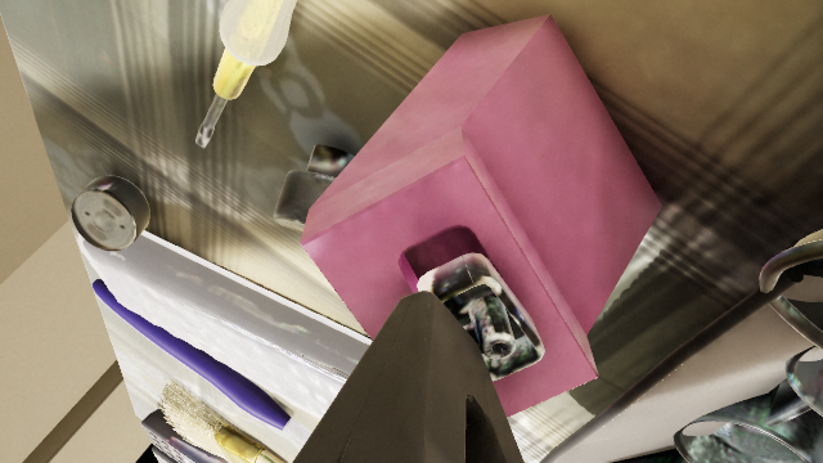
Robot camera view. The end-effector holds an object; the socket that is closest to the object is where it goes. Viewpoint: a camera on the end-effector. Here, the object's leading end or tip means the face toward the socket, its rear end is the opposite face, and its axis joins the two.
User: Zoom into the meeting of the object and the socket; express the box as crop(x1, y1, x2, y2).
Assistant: crop(340, 130, 590, 380)
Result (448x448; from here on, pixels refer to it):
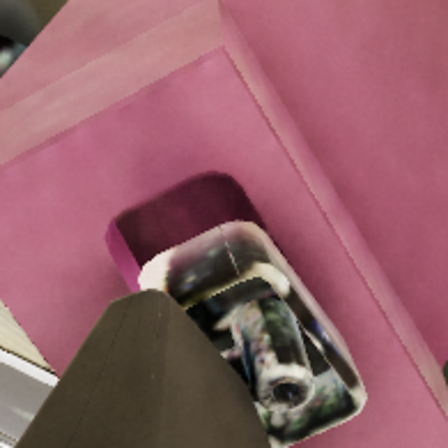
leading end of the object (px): (243, 308)
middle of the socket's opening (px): (214, 287)
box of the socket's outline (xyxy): [86, 158, 339, 405]
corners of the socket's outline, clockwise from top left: (86, 229), (223, 158), (339, 342), (206, 405)
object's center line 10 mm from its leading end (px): (264, 396)
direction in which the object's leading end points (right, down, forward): [-0.10, -0.60, 0.80]
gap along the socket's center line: 4.1 mm
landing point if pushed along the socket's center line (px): (240, 281)
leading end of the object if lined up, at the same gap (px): (216, 313)
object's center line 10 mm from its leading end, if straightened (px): (251, 380)
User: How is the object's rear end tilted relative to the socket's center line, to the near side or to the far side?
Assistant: far side
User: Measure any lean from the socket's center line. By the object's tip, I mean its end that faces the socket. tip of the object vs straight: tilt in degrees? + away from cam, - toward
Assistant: -10°
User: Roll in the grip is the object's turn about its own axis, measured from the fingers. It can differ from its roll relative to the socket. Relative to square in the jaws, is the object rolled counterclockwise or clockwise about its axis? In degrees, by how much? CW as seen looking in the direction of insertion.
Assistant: 0°
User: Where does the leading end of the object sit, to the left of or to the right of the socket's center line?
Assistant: right
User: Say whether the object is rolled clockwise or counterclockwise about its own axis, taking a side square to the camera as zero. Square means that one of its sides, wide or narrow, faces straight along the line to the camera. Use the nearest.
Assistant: counterclockwise
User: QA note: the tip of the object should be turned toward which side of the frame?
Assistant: Right
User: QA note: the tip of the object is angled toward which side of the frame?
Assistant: Left
